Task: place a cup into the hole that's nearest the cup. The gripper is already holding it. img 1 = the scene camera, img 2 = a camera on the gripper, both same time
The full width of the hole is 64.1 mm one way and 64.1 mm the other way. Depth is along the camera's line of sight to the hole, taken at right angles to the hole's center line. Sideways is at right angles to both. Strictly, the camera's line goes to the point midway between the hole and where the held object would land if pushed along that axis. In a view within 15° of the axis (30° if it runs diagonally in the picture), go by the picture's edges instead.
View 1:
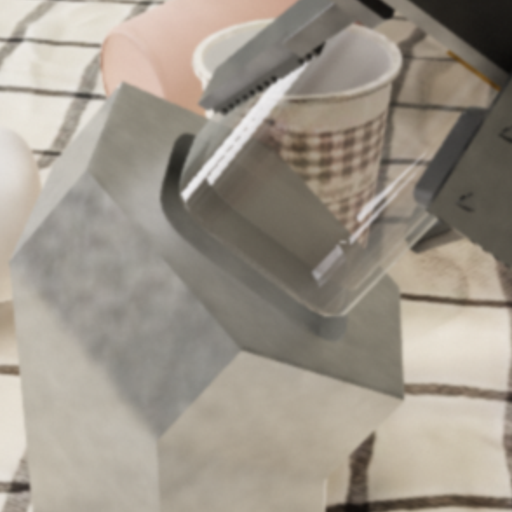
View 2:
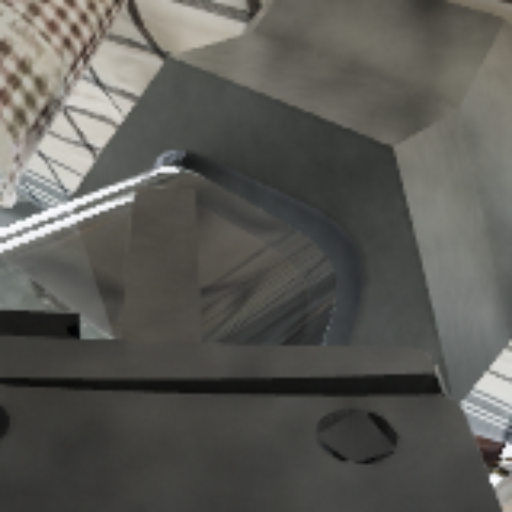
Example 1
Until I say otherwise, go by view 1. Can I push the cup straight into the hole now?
Not yet. Turn the cup 3.2 degrees counterclockwise, as seen from its rear end. Then guide it straight in.
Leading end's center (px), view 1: (265, 226)
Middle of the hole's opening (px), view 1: (259, 233)
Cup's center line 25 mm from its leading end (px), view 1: (321, 162)
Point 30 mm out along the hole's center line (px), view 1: (327, 157)
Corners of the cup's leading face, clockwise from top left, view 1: (198, 129), (348, 244), (339, 334), (168, 206)
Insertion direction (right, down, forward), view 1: [-0.63, 0.71, 0.31]
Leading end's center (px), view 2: (229, 296)
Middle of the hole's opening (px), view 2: (237, 295)
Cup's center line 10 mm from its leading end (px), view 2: (203, 313)
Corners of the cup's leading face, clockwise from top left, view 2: (160, 148), (353, 257), (296, 437), (134, 325)
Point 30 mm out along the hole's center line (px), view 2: (157, 346)
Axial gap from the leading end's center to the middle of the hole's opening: 2 mm
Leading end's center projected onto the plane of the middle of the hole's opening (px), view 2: (235, 293)
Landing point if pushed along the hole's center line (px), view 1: (260, 232)
